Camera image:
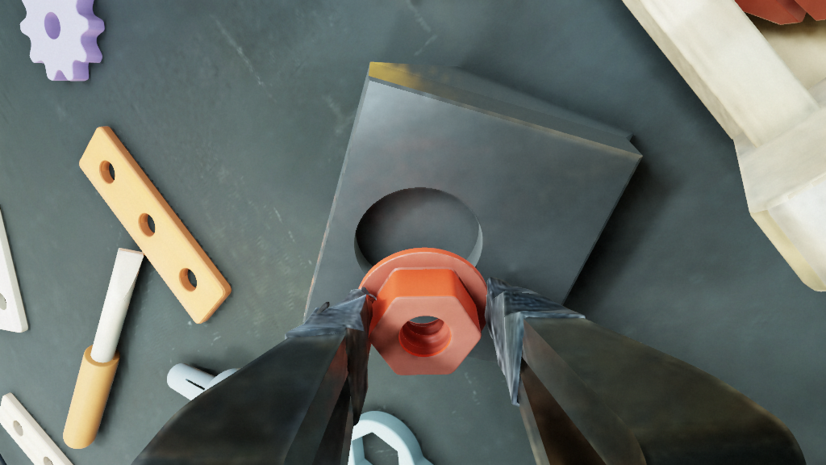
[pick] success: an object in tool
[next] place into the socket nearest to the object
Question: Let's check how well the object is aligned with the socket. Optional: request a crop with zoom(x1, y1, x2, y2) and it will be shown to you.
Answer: zoom(270, 110, 550, 390)
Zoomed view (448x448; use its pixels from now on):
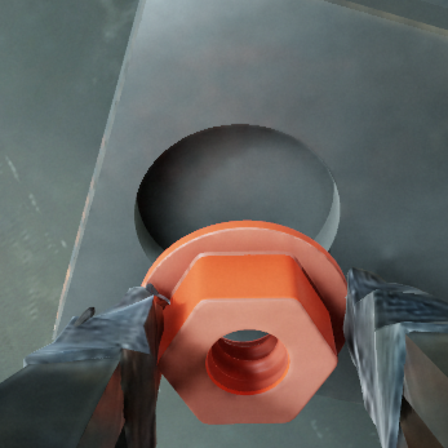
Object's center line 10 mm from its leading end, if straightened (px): (247, 349)
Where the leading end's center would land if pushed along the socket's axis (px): (237, 228)
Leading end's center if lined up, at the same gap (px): (244, 297)
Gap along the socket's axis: 24.5 mm
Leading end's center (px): (243, 309)
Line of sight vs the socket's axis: 32°
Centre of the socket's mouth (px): (237, 216)

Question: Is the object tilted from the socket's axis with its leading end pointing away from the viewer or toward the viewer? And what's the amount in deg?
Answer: Away, 1°
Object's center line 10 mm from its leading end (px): (246, 348)

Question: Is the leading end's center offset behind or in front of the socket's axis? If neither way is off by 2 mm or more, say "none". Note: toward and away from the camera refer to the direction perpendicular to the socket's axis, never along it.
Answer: Behind

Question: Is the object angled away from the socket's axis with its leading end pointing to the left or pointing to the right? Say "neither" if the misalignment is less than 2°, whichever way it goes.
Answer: neither
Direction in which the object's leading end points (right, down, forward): [-0.03, -0.49, 0.87]
